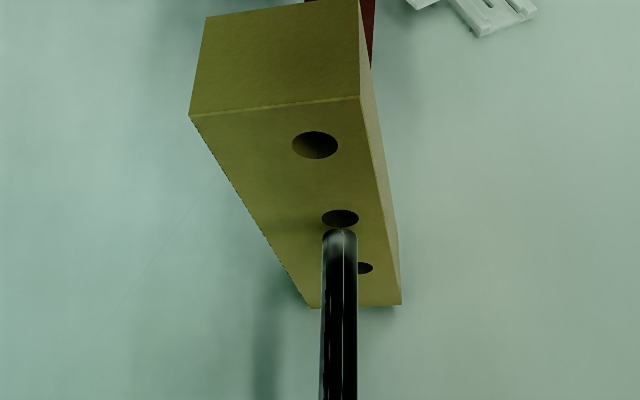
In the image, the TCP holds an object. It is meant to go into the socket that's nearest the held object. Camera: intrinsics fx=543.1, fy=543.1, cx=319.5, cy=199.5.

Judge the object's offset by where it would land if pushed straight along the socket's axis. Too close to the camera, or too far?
Too far.
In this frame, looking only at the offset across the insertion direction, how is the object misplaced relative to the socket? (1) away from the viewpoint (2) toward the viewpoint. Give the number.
1
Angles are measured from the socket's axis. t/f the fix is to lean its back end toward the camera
true
